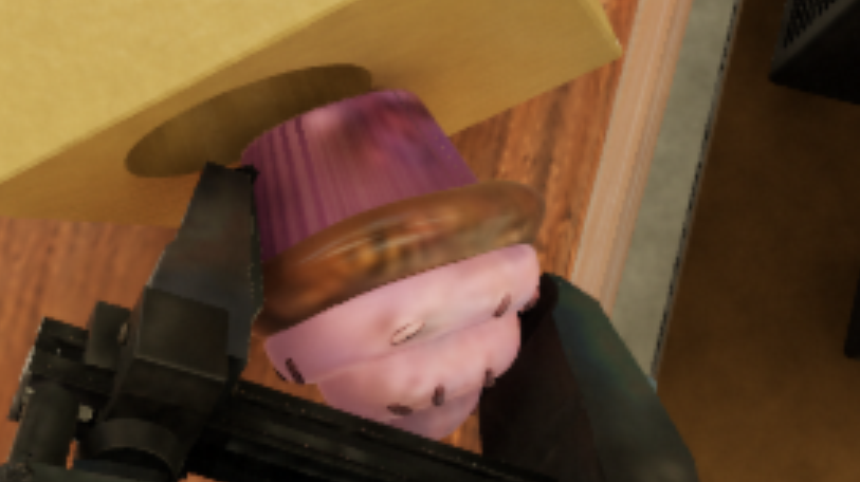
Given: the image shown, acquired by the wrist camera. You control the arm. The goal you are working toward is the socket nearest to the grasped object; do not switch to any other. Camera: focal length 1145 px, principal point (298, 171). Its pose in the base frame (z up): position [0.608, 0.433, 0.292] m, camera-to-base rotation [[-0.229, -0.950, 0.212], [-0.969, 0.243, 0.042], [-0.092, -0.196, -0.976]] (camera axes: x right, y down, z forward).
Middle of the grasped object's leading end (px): (327, 124)
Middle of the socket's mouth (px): (250, 124)
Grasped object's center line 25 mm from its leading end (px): (379, 268)
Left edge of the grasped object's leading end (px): (237, 156)
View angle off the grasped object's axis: 78°
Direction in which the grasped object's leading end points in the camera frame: [-0.33, -0.93, 0.18]

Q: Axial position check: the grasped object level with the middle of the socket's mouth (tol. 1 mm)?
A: Yes
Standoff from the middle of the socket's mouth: 0.9 mm
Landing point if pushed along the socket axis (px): (325, 119)

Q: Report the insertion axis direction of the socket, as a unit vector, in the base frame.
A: [0.99, 0.12, 0.00]

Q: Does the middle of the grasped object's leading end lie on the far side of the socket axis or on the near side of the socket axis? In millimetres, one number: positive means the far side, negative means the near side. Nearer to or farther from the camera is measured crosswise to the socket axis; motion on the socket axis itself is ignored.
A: +13.5

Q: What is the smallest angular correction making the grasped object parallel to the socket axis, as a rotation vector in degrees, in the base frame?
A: [0, 2, 1]

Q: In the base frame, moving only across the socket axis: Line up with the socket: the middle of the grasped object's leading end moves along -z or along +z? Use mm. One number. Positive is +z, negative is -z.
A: +13.6

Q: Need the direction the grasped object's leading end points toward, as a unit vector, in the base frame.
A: [0.99, 0.10, 0.04]

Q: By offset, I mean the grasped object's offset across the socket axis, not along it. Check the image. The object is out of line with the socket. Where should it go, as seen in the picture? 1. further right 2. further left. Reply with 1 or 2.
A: 2

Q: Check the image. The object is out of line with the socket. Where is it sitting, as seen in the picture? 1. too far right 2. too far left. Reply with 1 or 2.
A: 1
